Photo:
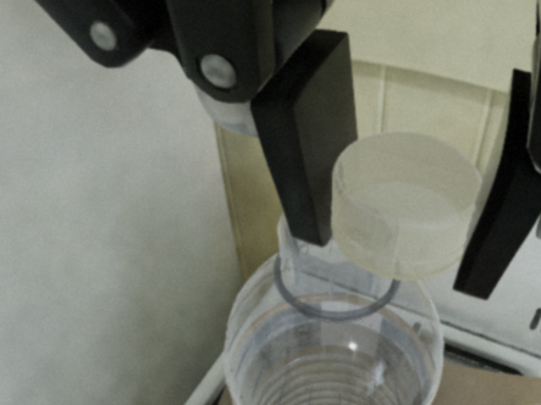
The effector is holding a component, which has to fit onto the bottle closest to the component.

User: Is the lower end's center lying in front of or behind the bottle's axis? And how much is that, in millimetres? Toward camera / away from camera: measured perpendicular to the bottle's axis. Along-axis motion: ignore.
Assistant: In front, 0.1 mm

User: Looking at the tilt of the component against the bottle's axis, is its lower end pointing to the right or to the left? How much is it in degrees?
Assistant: Right, 1°

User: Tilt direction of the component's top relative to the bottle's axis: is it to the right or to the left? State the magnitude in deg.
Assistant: Left, 1°

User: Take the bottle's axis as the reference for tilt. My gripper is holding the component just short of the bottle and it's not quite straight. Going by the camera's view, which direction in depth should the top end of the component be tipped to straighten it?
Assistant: Away from the camera

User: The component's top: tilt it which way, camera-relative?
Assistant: Away from the camera.

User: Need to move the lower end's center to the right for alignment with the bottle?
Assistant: No

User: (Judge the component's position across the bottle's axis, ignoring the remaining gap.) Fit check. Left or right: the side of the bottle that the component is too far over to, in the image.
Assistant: Right

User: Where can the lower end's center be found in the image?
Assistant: (401, 223)

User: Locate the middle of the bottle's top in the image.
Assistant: (338, 230)

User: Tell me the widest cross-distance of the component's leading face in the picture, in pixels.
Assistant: 140 px

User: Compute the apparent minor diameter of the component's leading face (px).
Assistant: 101 px

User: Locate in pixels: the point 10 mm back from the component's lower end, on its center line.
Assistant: (407, 184)

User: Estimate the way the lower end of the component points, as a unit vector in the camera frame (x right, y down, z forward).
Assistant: [0.04, 0.59, 0.81]

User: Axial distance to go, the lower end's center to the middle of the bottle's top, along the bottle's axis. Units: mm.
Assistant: 3.7 mm

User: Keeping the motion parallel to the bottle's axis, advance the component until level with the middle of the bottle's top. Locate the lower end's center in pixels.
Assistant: (399, 237)
